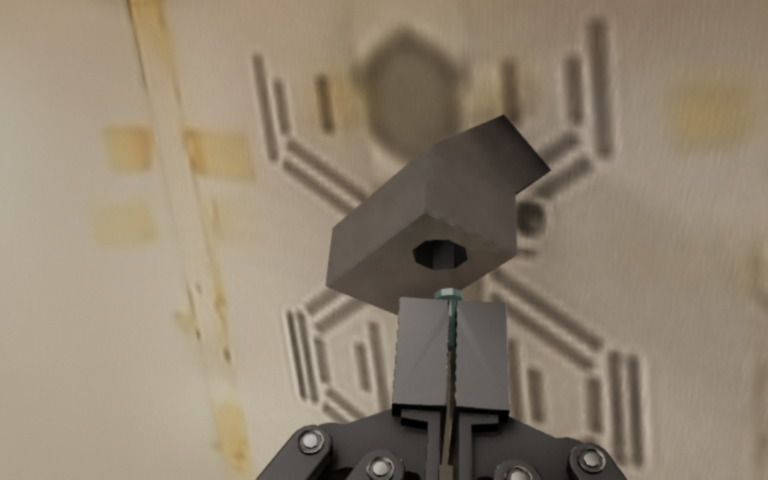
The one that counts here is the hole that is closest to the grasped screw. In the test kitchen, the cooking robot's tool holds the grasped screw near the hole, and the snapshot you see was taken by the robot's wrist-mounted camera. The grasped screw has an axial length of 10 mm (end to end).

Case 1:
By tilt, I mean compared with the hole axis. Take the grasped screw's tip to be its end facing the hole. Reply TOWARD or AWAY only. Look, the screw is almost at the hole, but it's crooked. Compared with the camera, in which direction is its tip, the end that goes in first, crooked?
TOWARD
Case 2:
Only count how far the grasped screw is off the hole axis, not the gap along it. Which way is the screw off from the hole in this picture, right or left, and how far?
Right, 1.6 mm
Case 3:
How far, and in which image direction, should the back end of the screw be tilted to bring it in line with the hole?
3.9° to the left
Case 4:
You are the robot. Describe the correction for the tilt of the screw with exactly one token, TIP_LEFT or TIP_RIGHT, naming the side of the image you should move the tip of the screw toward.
TIP_RIGHT
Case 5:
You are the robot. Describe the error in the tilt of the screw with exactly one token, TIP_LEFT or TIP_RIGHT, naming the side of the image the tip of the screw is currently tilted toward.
TIP_LEFT
